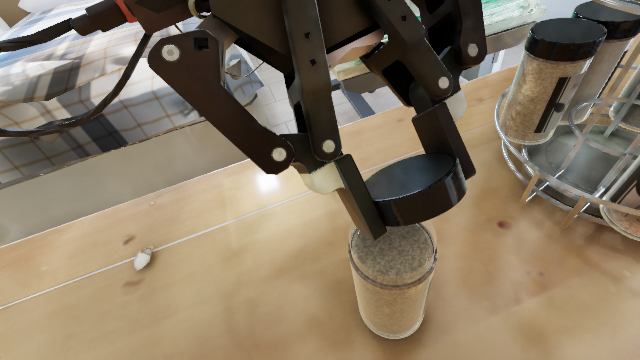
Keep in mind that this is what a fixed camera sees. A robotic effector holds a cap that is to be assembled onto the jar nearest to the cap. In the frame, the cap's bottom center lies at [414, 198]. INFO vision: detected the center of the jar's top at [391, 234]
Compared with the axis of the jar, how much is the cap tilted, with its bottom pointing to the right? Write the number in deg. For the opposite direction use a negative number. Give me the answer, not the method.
22
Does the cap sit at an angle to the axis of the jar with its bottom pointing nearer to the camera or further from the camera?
nearer
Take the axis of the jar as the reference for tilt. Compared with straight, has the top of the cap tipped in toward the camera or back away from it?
It has tipped 24 degrees back away from the camera.
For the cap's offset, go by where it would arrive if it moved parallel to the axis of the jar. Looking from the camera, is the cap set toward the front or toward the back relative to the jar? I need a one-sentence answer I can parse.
It is set toward the back.
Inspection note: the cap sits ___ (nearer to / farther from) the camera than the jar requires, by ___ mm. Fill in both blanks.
Farther from, 11.5 mm
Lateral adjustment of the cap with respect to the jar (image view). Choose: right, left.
Left
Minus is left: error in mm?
9.2 mm
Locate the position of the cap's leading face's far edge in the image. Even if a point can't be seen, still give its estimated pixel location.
[421, 177]
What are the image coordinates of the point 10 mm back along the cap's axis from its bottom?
[406, 179]
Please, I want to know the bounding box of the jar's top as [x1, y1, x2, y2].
[348, 201, 436, 275]
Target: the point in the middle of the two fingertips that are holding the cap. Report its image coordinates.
[415, 206]
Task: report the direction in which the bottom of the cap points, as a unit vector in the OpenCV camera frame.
[0.42, 0.87, 0.26]
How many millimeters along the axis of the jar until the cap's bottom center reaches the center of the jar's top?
14.0 mm
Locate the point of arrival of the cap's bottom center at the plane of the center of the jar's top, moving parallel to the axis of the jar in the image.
[412, 216]
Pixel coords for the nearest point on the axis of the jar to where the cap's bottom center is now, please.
[391, 217]
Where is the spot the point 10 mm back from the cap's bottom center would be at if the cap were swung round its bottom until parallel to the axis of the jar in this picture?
[415, 183]
